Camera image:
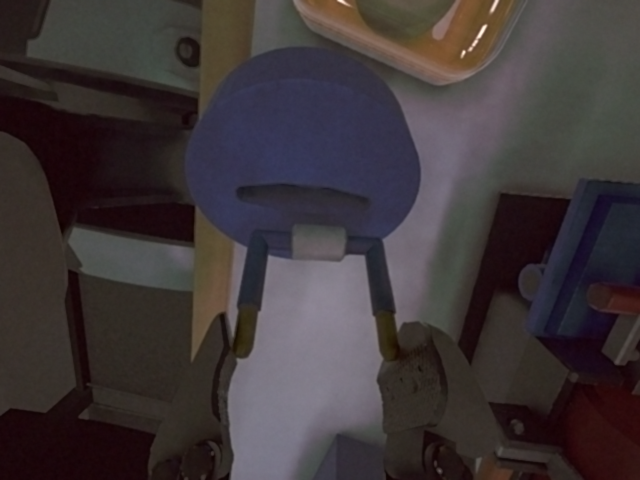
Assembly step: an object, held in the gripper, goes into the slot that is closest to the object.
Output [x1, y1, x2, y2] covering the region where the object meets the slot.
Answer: [140, 130, 440, 430]
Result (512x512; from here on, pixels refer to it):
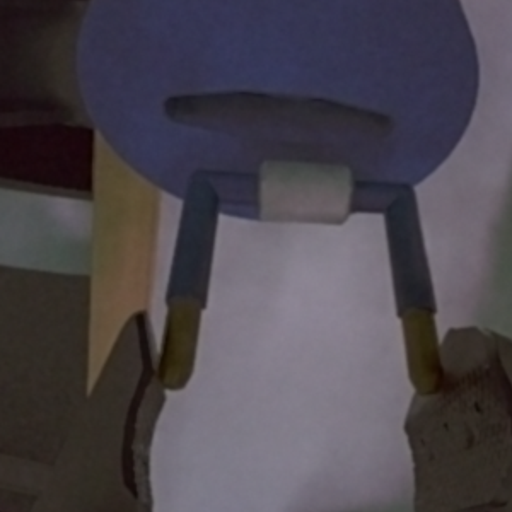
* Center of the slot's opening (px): [280, 118]
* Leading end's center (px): [303, 169]
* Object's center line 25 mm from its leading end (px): [303, 236]
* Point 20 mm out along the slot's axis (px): [277, 167]
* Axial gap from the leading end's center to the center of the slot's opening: 0.0105 m
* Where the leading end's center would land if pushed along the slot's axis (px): [304, 145]
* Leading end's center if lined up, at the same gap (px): [279, 143]
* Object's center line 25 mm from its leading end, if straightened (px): [303, 236]
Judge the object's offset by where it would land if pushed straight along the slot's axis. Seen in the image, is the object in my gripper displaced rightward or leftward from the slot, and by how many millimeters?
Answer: Rightward, 7.8 mm
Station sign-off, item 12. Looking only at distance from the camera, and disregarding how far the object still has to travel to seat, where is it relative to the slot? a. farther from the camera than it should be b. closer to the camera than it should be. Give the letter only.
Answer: a
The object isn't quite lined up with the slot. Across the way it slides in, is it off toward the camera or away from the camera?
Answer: away
